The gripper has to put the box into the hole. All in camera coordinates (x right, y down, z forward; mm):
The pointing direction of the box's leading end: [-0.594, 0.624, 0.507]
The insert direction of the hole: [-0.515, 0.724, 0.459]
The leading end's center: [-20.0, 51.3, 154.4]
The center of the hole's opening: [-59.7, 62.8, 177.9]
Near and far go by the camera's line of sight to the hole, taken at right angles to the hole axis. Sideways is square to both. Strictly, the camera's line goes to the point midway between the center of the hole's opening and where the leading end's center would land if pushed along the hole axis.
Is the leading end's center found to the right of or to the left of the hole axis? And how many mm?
Right, 25.8 mm

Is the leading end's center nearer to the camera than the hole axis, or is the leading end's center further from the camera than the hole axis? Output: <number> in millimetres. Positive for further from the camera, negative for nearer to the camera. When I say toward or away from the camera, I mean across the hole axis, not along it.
-5.9

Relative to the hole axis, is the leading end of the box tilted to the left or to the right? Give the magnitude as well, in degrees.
Left, 7 deg

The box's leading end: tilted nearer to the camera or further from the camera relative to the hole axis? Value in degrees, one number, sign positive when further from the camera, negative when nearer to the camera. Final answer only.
3
